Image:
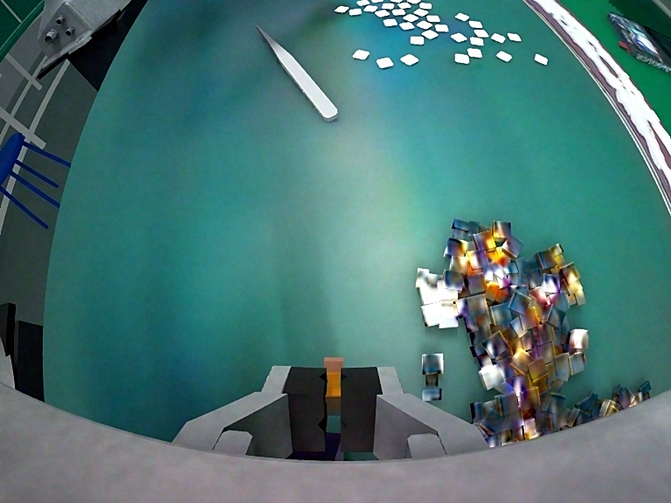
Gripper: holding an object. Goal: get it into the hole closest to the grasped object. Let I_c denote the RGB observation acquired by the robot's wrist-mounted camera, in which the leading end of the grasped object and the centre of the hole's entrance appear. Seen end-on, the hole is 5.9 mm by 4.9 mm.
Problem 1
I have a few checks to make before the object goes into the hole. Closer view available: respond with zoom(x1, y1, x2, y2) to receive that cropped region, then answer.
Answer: zoom(260, 343, 420, 503)
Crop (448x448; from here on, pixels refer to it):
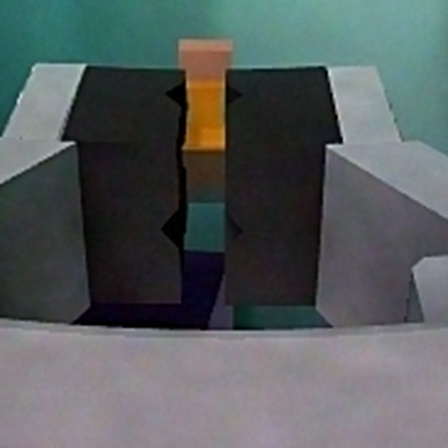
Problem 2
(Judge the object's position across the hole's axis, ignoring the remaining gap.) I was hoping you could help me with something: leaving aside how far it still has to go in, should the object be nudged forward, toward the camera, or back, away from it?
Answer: forward
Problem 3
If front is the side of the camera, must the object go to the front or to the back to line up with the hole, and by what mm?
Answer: To the front, 2 mm.
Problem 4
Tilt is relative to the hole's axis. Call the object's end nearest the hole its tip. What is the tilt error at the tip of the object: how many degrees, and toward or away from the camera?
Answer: 12° away from the camera
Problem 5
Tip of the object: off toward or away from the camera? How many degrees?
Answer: Away, 12°
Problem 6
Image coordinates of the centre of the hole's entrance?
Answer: (144, 332)
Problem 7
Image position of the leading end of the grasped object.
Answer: (206, 190)
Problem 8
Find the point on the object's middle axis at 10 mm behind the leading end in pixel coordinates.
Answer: (205, 112)
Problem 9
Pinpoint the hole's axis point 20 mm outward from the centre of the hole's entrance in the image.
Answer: (135, 170)
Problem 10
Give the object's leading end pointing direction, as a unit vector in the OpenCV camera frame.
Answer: [0.01, 0.98, 0.18]
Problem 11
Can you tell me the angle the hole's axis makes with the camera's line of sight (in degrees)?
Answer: 55
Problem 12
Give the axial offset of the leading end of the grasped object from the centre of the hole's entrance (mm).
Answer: 16
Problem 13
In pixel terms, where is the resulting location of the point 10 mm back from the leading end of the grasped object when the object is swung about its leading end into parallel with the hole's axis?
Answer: (204, 102)
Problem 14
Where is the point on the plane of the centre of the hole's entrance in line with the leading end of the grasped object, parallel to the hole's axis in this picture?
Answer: (209, 317)
